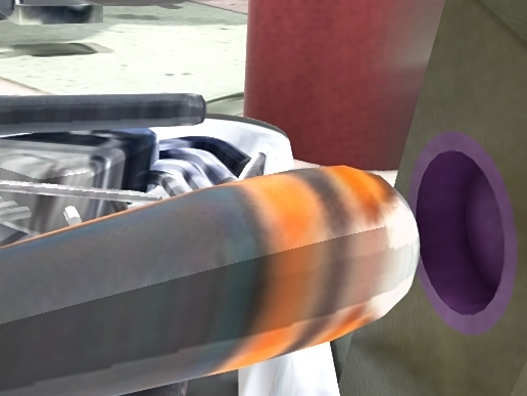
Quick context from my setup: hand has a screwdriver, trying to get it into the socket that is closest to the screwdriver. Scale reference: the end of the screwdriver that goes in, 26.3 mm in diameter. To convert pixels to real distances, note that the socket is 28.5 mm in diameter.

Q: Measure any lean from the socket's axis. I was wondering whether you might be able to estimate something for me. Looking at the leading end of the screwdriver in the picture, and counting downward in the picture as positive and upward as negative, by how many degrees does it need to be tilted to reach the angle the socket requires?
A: +6°
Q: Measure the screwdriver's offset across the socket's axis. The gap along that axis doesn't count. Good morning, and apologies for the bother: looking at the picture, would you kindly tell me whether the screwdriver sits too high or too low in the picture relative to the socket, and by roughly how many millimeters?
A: Too high, by 1.5 mm
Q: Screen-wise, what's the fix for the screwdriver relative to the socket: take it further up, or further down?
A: Take it further down on the screen.
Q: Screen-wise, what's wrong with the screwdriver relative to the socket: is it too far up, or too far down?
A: It's too far up on the screen.
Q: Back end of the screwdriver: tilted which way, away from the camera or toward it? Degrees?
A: Away from the camera, 3°
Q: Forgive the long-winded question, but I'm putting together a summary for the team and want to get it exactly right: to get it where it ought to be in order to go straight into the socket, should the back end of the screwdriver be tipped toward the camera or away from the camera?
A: Toward
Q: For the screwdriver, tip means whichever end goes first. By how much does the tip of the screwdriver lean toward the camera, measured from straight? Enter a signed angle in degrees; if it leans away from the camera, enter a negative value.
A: 3°
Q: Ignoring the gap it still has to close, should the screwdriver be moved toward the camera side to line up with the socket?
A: Yes
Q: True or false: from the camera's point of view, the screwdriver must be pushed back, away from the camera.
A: False
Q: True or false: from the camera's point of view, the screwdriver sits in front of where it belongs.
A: False
